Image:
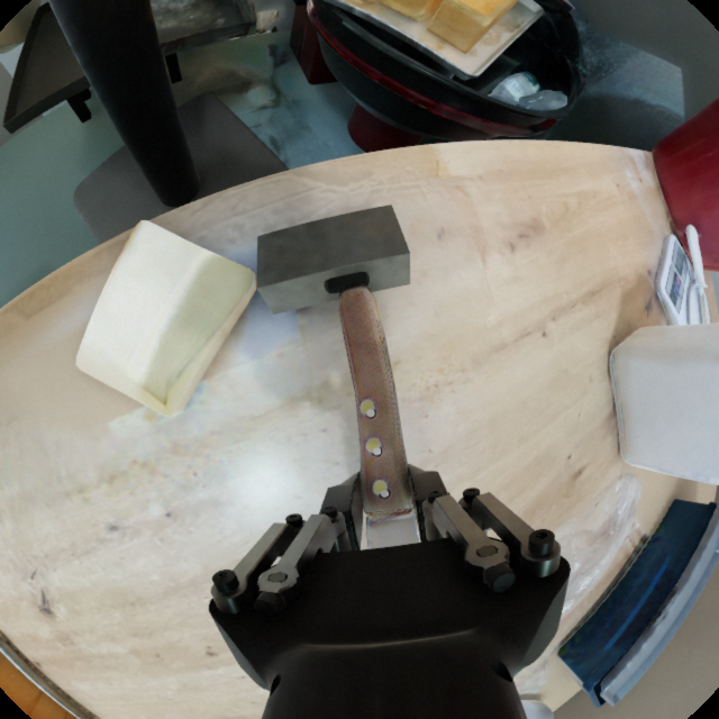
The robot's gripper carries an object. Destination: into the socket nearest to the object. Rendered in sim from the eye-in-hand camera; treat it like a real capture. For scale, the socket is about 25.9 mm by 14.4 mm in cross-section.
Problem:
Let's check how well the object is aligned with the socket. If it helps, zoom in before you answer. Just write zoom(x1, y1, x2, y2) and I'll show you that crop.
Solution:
zoom(280, 220, 440, 380)
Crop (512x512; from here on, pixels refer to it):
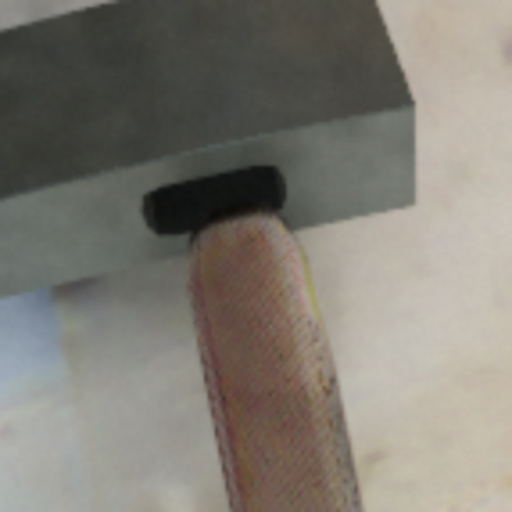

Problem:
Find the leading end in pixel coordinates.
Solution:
(236, 213)

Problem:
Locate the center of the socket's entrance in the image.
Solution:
(214, 201)

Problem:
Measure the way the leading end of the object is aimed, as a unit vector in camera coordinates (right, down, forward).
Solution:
[-0.17, -0.96, 0.21]

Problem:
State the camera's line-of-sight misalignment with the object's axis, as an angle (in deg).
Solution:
65 degrees

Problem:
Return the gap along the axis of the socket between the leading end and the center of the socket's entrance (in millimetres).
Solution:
2 mm

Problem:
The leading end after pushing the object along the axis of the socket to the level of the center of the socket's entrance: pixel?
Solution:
(235, 205)

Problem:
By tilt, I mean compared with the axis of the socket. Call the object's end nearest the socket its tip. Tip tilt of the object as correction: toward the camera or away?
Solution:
As correction, the tip should be tilted 14° away from the camera.

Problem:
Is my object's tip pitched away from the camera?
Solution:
No.

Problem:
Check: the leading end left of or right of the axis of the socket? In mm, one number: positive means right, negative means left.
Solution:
3

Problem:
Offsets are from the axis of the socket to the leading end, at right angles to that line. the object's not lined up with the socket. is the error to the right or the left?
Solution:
to the right

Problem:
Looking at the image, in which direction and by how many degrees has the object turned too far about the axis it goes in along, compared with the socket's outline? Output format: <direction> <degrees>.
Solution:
counterclockwise 12

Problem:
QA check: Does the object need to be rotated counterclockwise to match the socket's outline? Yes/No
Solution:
No

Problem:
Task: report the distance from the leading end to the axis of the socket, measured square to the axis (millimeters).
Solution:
4 mm
